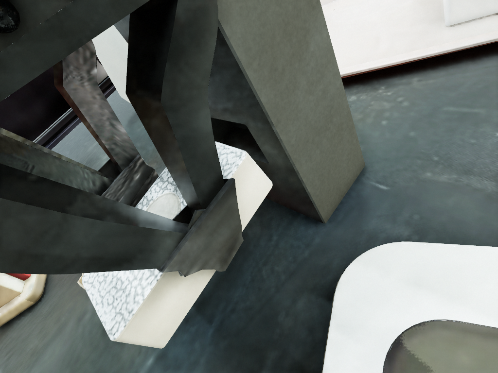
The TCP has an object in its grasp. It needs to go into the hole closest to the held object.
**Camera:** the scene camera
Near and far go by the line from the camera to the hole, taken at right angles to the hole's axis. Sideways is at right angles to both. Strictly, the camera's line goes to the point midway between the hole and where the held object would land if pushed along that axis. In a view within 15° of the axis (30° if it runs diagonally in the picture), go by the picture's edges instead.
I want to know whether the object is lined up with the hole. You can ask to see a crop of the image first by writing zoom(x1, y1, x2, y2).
zoom(30, 60, 340, 370)
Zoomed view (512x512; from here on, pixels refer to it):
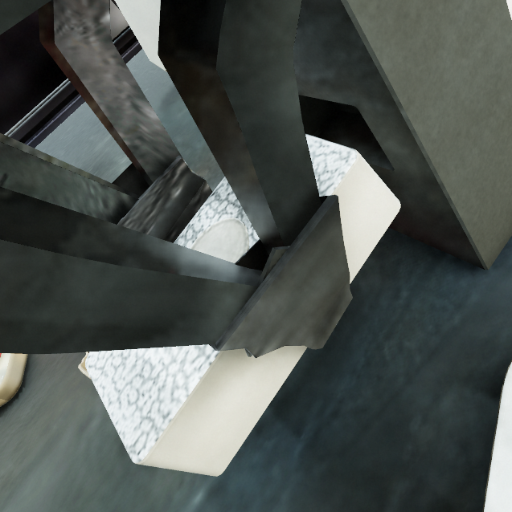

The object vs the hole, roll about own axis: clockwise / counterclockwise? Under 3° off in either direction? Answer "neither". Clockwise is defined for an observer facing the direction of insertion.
neither

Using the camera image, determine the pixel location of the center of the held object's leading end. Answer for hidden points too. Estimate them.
(333, 160)

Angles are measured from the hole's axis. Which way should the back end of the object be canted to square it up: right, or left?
It should be canted left.

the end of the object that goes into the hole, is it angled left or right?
left

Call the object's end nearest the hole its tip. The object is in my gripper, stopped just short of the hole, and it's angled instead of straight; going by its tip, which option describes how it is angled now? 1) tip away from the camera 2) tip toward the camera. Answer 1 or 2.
2

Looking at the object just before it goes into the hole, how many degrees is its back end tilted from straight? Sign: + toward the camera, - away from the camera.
-4°

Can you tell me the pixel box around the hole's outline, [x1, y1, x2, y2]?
[266, 88, 396, 171]

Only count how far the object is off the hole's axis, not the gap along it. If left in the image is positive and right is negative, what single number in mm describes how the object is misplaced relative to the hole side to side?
-6.2 mm

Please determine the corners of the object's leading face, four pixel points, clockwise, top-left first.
(267, 120), (360, 149), (405, 203), (314, 167)

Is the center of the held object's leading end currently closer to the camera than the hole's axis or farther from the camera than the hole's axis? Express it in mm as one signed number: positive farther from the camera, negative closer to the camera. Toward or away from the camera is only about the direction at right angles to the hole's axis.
-8.1

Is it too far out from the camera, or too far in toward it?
Too far in toward the camera, 8.1 mm.

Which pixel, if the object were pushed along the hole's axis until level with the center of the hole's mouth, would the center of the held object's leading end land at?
(354, 135)

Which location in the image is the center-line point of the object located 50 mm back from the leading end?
(204, 336)

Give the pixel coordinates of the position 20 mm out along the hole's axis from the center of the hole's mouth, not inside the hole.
(278, 184)
